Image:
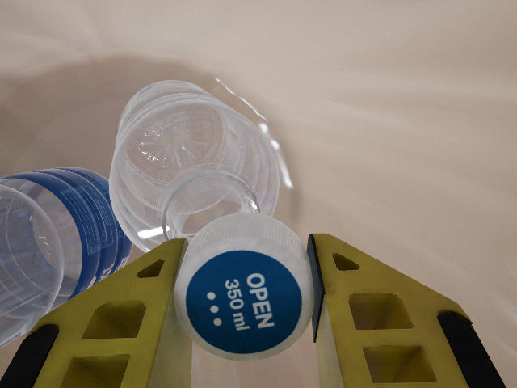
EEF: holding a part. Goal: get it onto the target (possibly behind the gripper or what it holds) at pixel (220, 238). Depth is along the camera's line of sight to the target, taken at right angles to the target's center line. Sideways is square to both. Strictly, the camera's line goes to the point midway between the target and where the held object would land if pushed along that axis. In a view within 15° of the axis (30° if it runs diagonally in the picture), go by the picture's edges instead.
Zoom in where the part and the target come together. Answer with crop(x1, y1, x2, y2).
crop(110, 138, 360, 388)
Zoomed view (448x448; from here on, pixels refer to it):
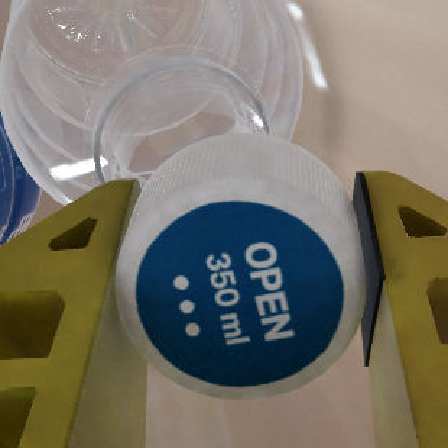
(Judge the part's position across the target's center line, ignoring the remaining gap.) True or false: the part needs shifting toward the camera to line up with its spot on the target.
True
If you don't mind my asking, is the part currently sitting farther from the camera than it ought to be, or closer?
farther
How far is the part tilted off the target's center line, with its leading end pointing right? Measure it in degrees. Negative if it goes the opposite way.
+13.7
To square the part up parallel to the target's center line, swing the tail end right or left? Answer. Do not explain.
right
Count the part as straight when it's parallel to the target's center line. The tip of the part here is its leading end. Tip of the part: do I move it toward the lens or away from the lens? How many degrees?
Toward the lens, 7.2°
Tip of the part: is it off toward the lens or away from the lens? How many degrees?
Away from the lens, 7.2°
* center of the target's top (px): [197, 179]
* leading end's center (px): [244, 239]
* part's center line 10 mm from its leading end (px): [241, 277]
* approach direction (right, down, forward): [-0.25, -0.31, 0.92]
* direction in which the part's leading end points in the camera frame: [0.01, -0.29, 0.96]
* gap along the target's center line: 20.2 mm
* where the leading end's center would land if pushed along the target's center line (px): [215, 180]
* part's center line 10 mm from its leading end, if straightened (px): [263, 277]
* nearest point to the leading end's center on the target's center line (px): [224, 240]
